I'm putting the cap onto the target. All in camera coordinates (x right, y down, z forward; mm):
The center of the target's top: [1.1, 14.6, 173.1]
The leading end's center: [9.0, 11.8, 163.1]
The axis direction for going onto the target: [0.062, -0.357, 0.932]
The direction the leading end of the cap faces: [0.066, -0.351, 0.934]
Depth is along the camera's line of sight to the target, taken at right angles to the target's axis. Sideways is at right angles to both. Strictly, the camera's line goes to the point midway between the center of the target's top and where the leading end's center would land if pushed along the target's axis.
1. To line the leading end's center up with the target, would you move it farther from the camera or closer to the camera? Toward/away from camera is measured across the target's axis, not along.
farther
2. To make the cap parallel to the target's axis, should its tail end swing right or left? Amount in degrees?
0 degrees
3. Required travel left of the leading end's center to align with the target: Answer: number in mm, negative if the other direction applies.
+8.0
